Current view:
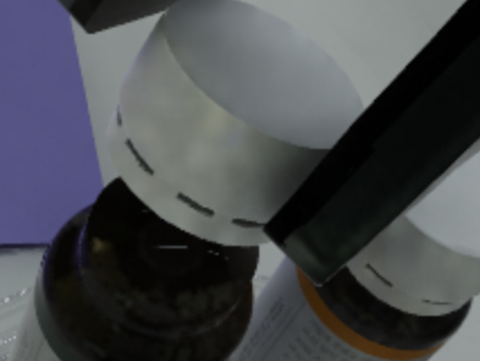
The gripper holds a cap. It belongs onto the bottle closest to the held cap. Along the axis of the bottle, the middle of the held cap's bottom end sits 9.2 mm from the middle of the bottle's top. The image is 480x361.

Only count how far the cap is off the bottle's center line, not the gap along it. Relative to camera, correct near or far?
Near
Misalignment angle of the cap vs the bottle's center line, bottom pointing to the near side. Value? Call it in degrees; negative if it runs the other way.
12
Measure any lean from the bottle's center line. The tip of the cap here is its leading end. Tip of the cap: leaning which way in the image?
Left
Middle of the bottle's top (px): (177, 235)
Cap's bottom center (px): (205, 167)
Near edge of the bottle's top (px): (143, 301)
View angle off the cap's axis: 55°
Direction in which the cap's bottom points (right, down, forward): [-0.51, 0.69, 0.51]
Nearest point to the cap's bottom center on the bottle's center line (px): (204, 182)
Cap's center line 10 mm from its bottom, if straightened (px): (238, 101)
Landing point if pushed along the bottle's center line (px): (178, 220)
